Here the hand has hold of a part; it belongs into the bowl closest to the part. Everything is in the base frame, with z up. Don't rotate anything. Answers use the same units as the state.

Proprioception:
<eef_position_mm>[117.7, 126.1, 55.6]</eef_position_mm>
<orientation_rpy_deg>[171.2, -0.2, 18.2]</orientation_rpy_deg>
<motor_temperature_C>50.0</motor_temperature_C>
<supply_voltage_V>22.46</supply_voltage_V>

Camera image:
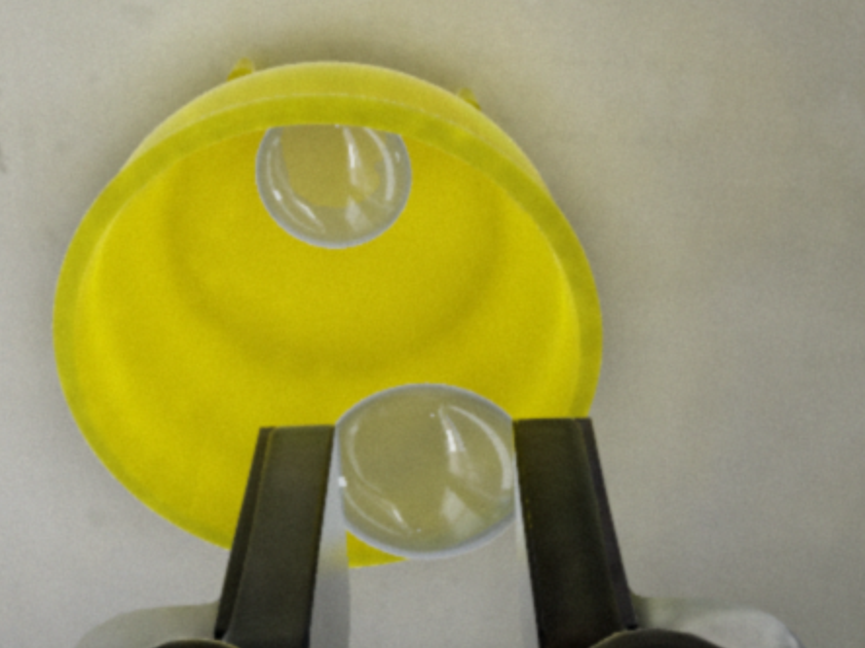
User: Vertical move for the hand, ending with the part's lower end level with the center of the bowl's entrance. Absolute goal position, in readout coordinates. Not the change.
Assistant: [117.7, 126.1, 39.3]
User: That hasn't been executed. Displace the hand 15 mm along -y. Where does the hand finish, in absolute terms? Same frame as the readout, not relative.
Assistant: [117.7, 111.1, 55.6]
